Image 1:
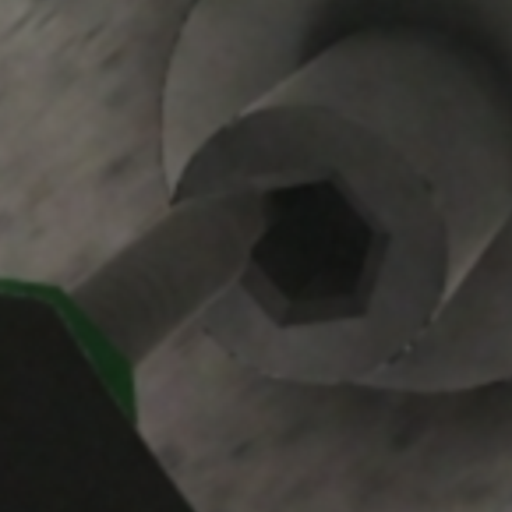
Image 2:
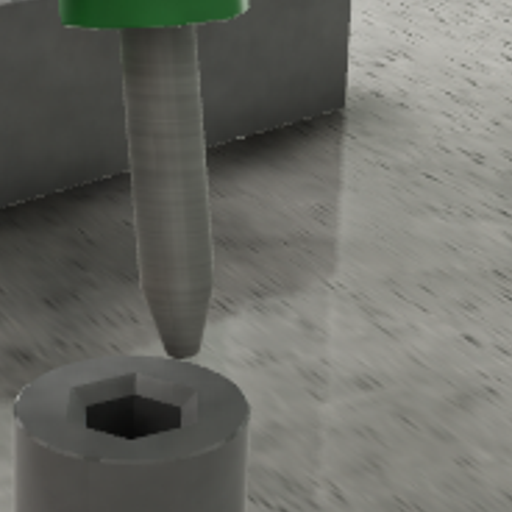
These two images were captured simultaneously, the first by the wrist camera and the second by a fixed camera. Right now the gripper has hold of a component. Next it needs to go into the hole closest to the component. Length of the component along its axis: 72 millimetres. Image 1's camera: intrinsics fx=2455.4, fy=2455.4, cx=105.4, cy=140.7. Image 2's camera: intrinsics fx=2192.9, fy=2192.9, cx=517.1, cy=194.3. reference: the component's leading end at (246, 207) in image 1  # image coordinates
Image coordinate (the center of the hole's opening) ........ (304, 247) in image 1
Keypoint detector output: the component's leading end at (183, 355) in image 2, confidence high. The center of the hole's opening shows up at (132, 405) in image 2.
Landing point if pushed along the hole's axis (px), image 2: (182, 394)
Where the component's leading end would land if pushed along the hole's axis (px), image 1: (262, 193)
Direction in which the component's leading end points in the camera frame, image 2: [0.05, 0.98, 0.19]
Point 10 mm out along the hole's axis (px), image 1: (268, 283)
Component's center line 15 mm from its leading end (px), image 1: (152, 287)
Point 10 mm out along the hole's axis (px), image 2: (134, 308)
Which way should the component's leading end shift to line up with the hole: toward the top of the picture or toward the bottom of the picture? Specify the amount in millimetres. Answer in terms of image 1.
4 mm down
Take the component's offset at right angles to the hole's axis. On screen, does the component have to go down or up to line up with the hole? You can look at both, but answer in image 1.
Down
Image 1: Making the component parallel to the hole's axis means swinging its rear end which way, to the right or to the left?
Right
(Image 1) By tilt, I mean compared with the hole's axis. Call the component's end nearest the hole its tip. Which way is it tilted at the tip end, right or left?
right
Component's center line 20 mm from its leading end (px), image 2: (166, 147)
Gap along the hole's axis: 4 mm
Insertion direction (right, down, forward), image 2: [-0.08, 0.93, 0.36]
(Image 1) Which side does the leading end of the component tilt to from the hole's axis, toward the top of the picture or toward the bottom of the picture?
Up
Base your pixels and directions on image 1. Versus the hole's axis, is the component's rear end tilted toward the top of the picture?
No
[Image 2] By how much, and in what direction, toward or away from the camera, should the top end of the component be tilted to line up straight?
11° toward the camera
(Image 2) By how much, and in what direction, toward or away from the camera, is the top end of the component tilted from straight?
11° away from the camera
